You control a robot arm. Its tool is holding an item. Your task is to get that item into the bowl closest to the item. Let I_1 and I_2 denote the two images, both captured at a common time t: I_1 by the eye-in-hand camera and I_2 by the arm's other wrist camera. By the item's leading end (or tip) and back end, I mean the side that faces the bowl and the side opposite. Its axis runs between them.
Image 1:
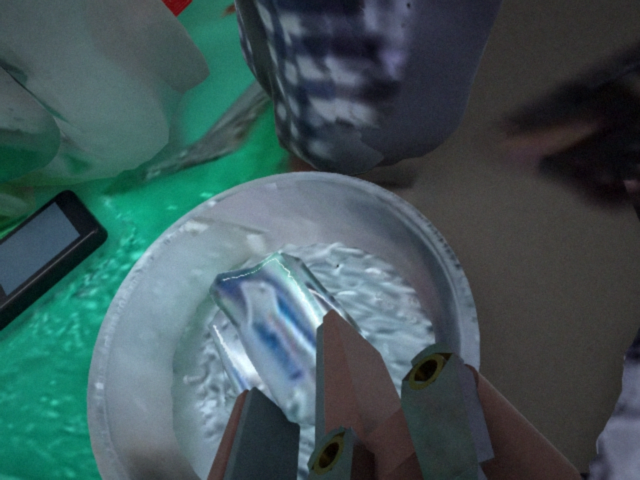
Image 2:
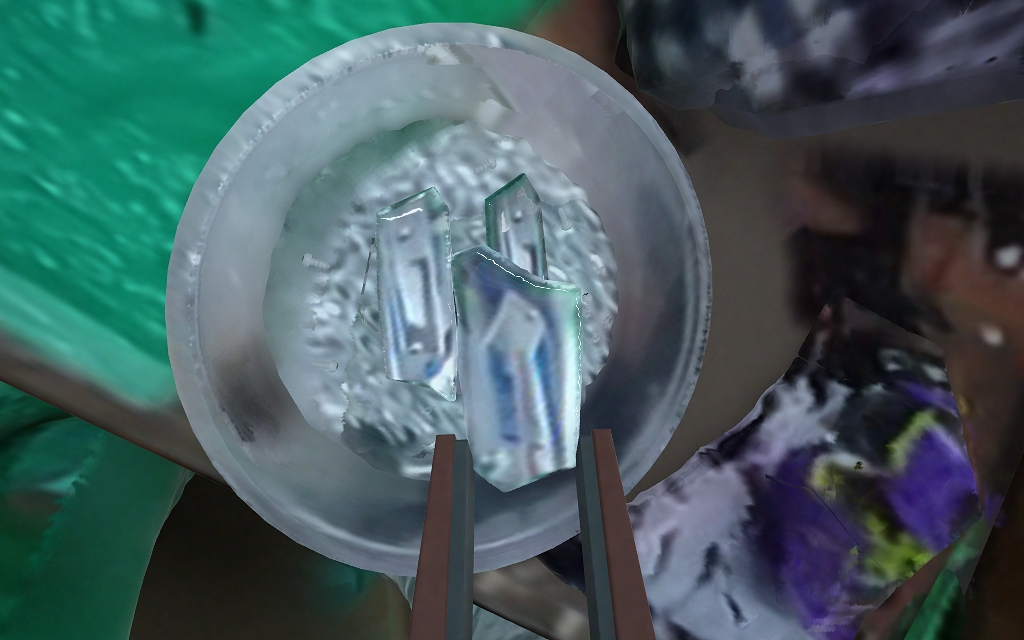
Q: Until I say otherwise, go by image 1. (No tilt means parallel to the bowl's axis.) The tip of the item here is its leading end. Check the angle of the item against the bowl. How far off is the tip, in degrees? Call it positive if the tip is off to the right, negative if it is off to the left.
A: +14°
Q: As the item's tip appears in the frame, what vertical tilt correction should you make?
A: Tip tilted down
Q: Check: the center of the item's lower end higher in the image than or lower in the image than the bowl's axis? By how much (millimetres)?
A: lower, 10 mm
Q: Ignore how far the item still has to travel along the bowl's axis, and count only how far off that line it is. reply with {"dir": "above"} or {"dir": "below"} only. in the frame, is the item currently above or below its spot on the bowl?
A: {"dir": "below"}
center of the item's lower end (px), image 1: [290, 342]
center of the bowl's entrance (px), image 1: [268, 329]
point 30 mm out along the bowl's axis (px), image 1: [236, 294]
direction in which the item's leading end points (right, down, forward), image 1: [0.47, 0.33, 0.82]
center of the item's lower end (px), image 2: [519, 390]
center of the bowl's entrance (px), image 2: [482, 322]
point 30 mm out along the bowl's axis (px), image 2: [519, 347]
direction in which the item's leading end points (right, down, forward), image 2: [-0.01, -0.20, 0.98]
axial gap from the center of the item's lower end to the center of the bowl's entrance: 13 mm
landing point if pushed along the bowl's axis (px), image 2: [504, 376]
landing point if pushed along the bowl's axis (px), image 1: [301, 355]
